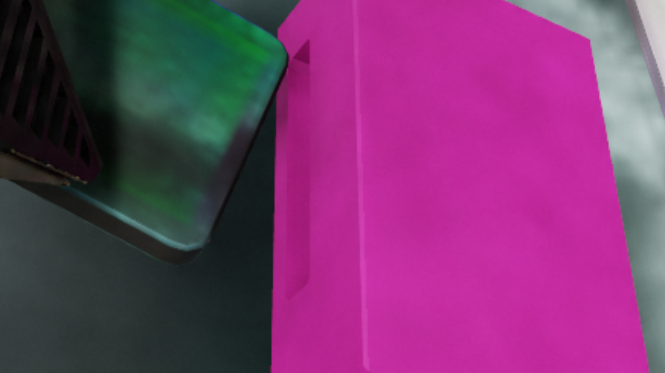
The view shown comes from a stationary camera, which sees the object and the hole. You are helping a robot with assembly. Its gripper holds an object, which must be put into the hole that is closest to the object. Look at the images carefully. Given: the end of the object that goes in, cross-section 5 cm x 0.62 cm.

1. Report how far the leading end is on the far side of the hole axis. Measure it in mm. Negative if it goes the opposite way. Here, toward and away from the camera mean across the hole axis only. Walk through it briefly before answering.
Leading end at (246, 156), hole at (298, 162)
Gap along the axis ≈ 9.1 mm
Pushed straight in, it lands at (295, 174)
Its miss has a component of 1.4 px closer to the camera
Scale that way ≈ 2.36 px/mm
Offset = 1.4 / 2.36 = 0.6 mm
So: -0.6

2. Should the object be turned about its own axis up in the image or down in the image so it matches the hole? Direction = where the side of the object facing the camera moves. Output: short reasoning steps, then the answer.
Across its leading end, its midline runs from (198, 262) to (287, 63)
Matched to the hole, that would run from (201, 258) to (284, 68)
So it's rolled about 3° down in the image
So: Up

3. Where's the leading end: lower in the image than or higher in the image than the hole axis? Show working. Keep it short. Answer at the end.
Leading end at (246, 156), hole at (298, 162)
Gap along the axis ≈ 9.1 mm
Pushed straight in, it lands at (295, 174)
Its miss has a component of 11.9 px down in the image
Scale that way ≈ 6.14 px/mm
Offset = 11.9 / 6.14 = 1.9 mm
So: Lower

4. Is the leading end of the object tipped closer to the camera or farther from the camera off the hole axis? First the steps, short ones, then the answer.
If it were straight, the object would be seen about 70° from end-on
It's seen about 85° from end-on
Its tail end leans 85 - 70 = 15° farther from the camera, so its leading end points closer to the camera
So: Closer
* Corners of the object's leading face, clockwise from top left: (295, 52), (205, 252), (191, 272), (280, 74)
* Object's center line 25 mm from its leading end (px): (108, 80)
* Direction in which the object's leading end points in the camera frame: [0.87, 0.47, 0.12]
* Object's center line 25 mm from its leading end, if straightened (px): (102, 103)
